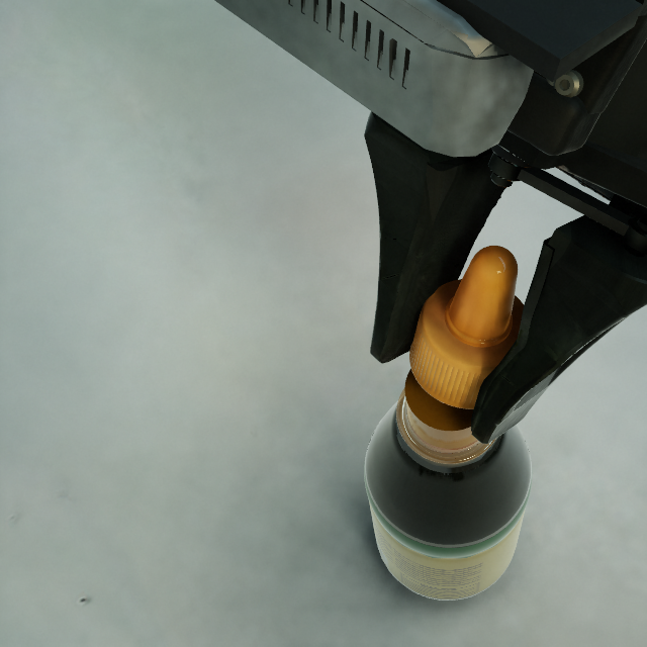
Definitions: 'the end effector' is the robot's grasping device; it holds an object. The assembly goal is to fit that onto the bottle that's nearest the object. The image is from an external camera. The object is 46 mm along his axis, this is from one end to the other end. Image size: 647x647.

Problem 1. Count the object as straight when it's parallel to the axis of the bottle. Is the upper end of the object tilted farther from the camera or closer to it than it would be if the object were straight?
farther
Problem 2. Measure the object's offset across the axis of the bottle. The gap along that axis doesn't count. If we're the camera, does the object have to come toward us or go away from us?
toward us
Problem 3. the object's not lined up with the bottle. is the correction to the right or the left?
to the left
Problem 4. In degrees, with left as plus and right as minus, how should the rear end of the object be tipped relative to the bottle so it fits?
+8.4°
